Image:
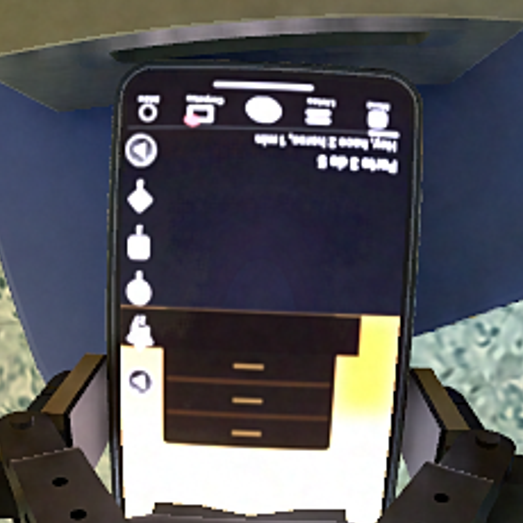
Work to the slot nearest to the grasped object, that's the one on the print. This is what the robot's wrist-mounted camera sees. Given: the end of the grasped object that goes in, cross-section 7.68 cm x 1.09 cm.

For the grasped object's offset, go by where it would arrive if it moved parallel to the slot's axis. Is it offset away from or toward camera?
Away
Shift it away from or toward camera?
Toward
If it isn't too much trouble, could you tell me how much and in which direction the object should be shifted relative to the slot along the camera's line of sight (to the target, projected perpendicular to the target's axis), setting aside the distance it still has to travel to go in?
5.6 mm toward the camera
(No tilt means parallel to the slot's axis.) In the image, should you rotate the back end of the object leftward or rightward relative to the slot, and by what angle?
Rightward, 7°
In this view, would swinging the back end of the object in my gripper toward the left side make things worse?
Yes
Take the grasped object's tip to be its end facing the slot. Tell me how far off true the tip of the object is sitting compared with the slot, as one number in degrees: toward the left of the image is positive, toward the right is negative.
-7°
